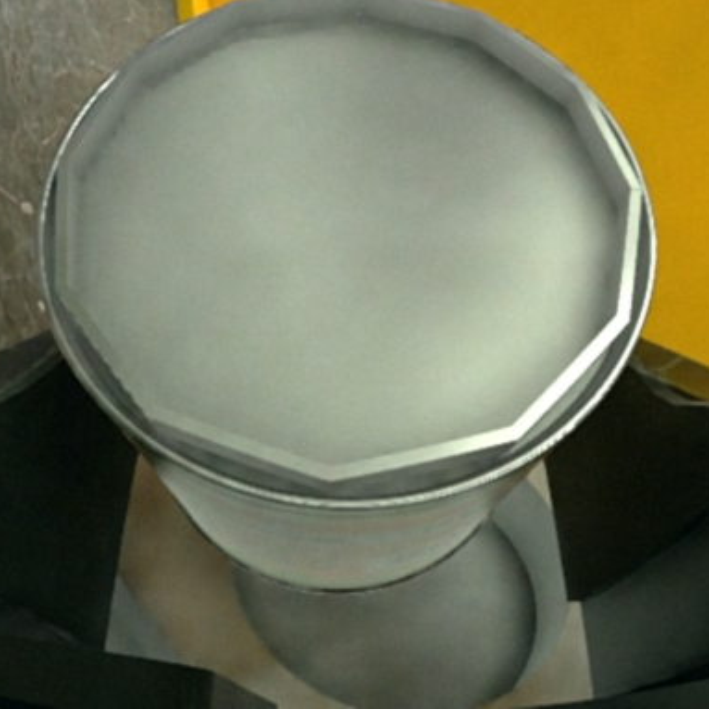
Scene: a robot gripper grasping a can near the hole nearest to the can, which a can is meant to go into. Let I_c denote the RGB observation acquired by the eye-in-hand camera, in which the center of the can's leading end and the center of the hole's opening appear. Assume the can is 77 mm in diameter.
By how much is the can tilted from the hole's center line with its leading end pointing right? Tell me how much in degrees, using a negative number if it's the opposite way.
+1
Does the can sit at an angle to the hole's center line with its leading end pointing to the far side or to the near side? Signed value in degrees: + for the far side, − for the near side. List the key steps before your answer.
If it were straight, the can would be seen about 40° from end-on
It's seen about 19° from end-on
Its back end leans 40 - 19 = 21° to the near side, so its leading end points to the far side
=> +21
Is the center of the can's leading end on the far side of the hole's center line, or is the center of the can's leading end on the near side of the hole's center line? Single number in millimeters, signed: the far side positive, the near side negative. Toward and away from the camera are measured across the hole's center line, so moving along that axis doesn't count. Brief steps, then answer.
Leading end at [337, 416], hole at [407, 552]
Gap along the axis ≈ 21.5 mm
Pushed straight in, it lands at [323, 472]
Its miss has a component of 49.6 px to the far side
Scale that way ≈ 3.58 px/mm
Offset = 49.6 / 3.58 = 13.9 mm
=> +13.9
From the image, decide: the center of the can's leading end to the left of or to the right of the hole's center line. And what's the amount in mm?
Left, 24.2 mm
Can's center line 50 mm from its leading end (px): [342, 311]
